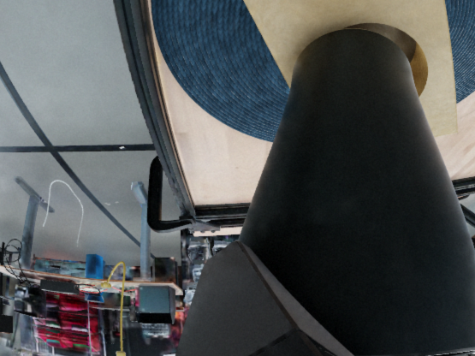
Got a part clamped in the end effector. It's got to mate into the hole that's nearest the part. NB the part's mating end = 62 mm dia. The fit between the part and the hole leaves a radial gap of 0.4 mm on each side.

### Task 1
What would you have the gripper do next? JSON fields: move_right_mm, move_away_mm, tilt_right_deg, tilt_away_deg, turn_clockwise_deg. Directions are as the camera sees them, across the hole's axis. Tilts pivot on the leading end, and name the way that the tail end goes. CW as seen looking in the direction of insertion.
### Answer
{"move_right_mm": 9.0, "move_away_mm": 0.3, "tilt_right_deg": 0, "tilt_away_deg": 0, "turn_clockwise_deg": 0}
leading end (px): (352, 78)
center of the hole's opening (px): (369, 77)
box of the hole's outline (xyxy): [309, 22, 427, 121]
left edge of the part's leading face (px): (295, 83)
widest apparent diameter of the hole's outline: 118 px
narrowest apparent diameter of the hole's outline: 98 px
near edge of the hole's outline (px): (366, 22)
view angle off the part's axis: 35.3°
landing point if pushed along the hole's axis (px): (352, 77)
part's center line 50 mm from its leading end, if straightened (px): (353, 151)
